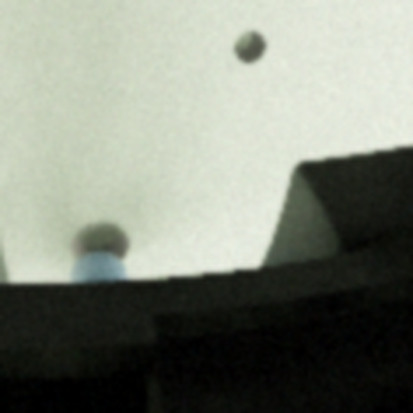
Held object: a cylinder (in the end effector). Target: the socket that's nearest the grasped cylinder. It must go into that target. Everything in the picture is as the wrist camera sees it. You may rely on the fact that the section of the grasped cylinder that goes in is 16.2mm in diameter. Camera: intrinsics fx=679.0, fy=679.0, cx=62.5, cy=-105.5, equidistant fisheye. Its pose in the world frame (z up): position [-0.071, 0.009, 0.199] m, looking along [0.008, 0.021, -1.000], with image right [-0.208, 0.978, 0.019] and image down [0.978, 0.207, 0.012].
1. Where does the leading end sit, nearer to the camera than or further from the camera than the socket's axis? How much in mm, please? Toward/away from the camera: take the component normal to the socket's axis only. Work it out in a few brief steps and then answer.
Leading end at (98, 277), socket at (100, 246)
Gap along the axis ≈ 14.4 mm
Pushed straight in, it lands at (95, 252)
Its miss has a component of 4.9 px further from the camera
Scale that way ≈ 2.79 px/mm
Offset = 4.9 / 2.79 = 1.8 mm
Answer: further, 1.8 mm
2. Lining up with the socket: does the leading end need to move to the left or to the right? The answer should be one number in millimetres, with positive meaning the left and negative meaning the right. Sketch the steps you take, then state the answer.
Leading end at (98, 277), socket at (100, 246)
Gap along the axis ≈ 14.4 mm
Pushed straight in, it lands at (95, 252)
Its miss has a component of 5.9 px to the left
Scale that way ≈ 3.41 px/mm
Offset = 5.9 / 3.41 = 1.7 mm
Answer: -1.7
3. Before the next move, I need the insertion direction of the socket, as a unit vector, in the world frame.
[0.00, 0.00, -1.00]
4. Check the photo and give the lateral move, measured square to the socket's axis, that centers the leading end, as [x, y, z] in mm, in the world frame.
[-2.2, 1.0, 0.0]
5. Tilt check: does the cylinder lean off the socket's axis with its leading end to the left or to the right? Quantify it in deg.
Unclear from this view: somewhere between 16° left and 15° right. I'd look again from closer, or from another side.
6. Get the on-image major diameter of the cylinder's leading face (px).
59 px
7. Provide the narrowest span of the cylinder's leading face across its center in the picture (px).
53 px
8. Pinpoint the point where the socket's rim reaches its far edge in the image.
(103, 269)
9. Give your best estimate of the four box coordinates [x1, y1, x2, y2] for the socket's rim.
[71, 222, 129, 269]
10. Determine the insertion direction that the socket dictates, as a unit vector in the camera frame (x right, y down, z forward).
[-0.02, -0.01, 1.00]
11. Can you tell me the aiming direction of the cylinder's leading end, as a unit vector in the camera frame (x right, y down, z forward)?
[0.02, 0.26, 0.96]
